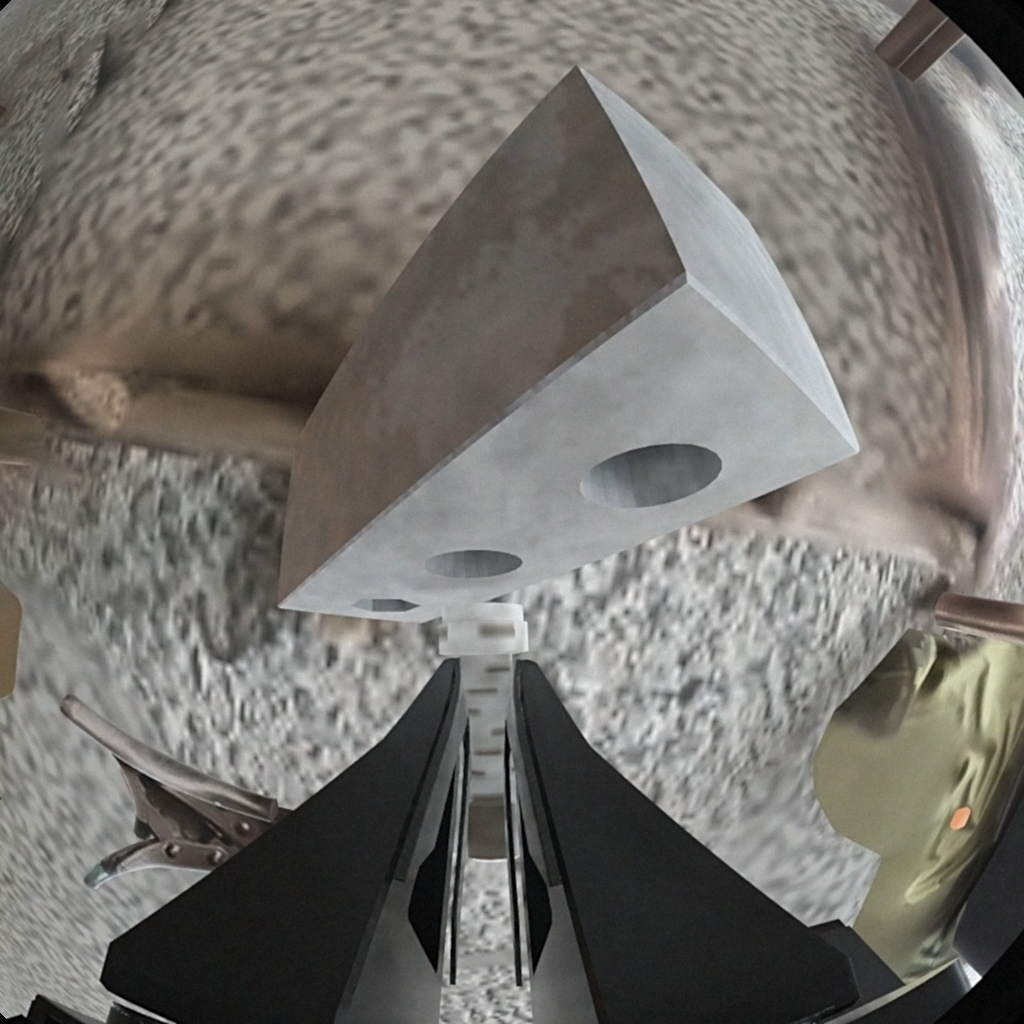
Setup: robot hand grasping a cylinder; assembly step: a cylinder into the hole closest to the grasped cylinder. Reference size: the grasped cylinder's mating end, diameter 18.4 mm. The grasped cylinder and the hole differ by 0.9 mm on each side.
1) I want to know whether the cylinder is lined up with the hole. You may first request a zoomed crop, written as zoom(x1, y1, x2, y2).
zoom(230, 534, 720, 1024)
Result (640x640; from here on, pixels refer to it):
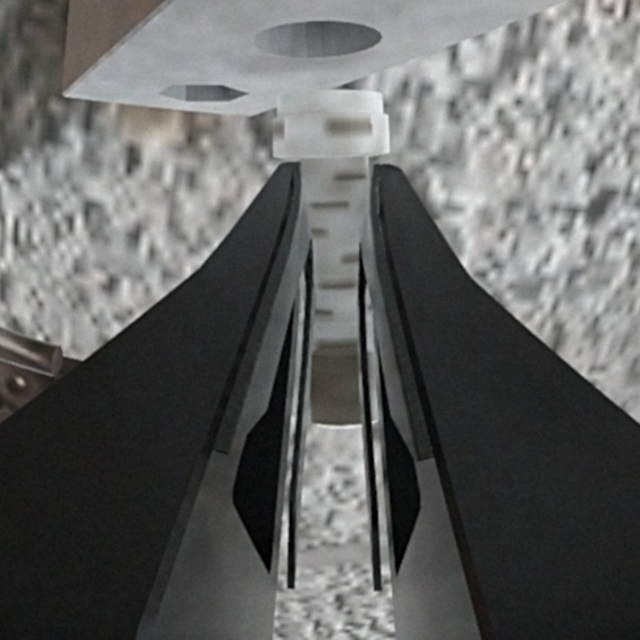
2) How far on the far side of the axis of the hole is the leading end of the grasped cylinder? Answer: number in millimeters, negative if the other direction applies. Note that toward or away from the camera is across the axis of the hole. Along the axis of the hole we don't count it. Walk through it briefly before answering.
Leading end at [329, 93], hole at [317, 40]
Gap along the axis ≈ 7.1 mm
Pushed straight in, it lands at [327, 51]
Its miss has a component of 11.2 px to the far side
Scale that way ≈ 1.69 px/mm
Offset = 11.2 / 1.69 = 6.6 mm
=> 6.6
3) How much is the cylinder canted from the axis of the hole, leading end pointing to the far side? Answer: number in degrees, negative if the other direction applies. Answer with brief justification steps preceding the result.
If it were straight, the cylinder would be seen about 79° from end-on
It's seen about 83° from end-on
Its rear end leans 83 - 79 = 4° to the far side, so its leading end points to the near side
=> -4
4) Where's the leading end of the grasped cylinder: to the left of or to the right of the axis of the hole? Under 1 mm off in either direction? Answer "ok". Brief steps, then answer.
Leading end at [329, 93], hole at [317, 40]
Gap along the axis ≈ 7.1 mm
Pushed straight in, it lands at [327, 51]
Its miss has a component of 9.7 px right
Scale that way ≈ 6.24 px/mm
Offset = 9.7 / 6.24 = 1.6 mm
=> Right
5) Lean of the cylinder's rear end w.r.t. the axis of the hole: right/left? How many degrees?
0°
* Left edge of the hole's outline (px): [252, 43]
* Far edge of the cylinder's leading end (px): [329, 99]
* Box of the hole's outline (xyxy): [251, 20, 382, 57]
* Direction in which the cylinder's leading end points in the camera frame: [-0.05, -0.95, 0.31]
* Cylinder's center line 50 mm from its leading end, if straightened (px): [346, 400]
